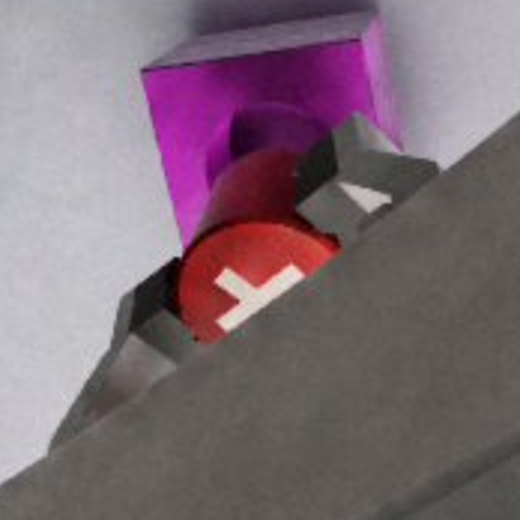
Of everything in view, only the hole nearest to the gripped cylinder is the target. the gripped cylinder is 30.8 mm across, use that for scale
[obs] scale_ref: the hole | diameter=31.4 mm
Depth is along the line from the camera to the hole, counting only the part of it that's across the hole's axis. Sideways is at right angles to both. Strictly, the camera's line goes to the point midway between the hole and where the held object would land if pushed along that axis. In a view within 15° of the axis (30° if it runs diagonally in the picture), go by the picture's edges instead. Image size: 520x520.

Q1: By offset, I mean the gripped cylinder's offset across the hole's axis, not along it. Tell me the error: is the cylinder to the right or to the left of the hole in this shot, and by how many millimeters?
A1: To the right, 6.1 millimeters

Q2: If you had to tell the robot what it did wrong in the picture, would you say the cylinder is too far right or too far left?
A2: I'd say it's too far right.

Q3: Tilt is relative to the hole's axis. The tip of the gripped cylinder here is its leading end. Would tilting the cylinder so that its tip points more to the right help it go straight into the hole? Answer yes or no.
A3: yes

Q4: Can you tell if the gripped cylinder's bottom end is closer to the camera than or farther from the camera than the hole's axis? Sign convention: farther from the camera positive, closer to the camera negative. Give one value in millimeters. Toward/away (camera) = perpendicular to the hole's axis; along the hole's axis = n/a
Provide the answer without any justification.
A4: 1.6

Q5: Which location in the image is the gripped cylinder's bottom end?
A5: [283, 218]

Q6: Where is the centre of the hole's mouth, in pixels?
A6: [275, 173]

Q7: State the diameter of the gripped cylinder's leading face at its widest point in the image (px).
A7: 155 px

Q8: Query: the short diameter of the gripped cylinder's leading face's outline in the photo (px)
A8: 136 px

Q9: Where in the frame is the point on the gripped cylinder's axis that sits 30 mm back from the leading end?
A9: [265, 297]

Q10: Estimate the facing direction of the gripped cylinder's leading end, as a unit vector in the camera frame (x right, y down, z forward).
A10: [0.09, -0.26, 0.96]

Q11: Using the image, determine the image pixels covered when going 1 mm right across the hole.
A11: 4.7

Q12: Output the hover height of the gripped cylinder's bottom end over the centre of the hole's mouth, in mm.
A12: 13.1 mm

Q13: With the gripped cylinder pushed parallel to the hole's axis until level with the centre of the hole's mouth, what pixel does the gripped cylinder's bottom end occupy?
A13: [296, 193]
